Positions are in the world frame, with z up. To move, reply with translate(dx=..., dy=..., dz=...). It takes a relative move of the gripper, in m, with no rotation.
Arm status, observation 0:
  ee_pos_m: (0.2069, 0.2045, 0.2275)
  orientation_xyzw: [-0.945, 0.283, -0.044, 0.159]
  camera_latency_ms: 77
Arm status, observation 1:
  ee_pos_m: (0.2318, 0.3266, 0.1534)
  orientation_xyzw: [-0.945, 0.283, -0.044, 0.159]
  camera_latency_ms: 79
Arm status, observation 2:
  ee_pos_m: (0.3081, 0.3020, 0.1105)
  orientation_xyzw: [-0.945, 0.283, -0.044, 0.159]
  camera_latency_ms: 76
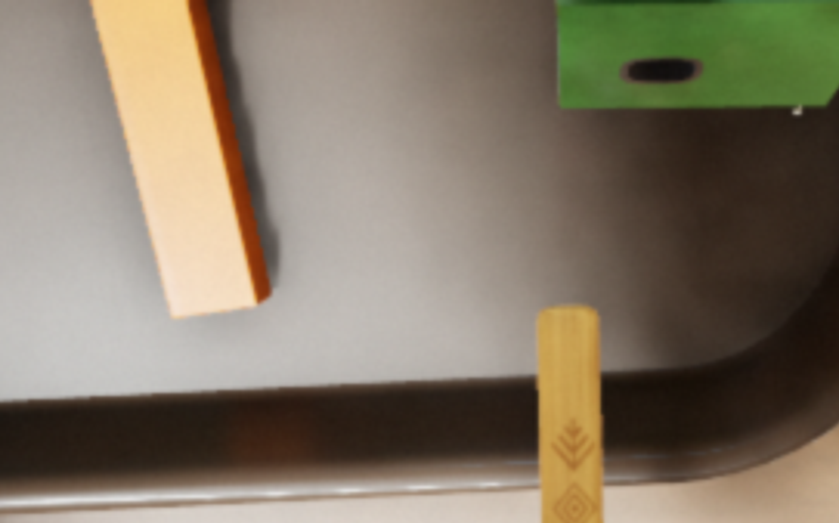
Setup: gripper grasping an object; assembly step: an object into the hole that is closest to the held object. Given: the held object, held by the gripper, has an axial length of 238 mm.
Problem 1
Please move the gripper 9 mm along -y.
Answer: translate(dx=0.0000, dy=-0.0090, dz=0.0000)
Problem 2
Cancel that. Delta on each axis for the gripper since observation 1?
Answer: (0.0763, -0.0246, -0.0429)
